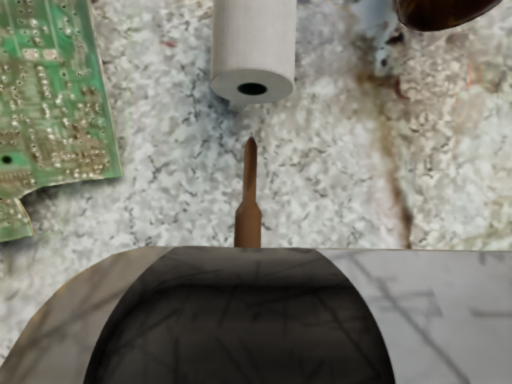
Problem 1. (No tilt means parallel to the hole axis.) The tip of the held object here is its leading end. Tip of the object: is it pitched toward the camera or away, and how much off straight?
Away, 12°
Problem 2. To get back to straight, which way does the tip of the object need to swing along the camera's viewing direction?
Toward the camera
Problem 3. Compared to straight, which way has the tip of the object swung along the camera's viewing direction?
Away from the camera
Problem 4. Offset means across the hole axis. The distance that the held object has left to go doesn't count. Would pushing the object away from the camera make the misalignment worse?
No
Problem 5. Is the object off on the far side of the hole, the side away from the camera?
No
